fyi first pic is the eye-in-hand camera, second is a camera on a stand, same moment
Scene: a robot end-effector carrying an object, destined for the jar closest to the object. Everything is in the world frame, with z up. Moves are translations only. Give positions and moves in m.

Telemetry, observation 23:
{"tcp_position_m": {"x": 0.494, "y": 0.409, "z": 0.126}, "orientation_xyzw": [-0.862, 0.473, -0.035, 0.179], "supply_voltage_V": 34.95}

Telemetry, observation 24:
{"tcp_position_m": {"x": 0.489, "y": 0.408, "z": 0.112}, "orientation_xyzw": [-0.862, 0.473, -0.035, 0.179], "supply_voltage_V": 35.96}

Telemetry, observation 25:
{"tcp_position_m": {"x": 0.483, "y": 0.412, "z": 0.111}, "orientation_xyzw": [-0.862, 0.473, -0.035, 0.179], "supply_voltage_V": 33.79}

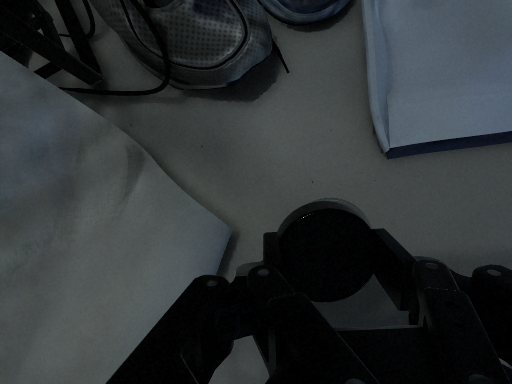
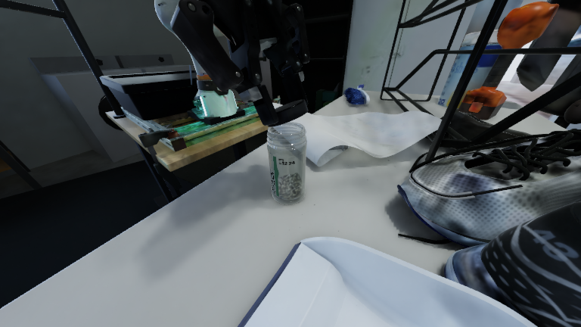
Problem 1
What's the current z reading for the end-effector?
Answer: 0.111
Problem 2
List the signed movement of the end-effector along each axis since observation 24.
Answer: {"x": -0.006, "y": 0.004, "z": -0.001}
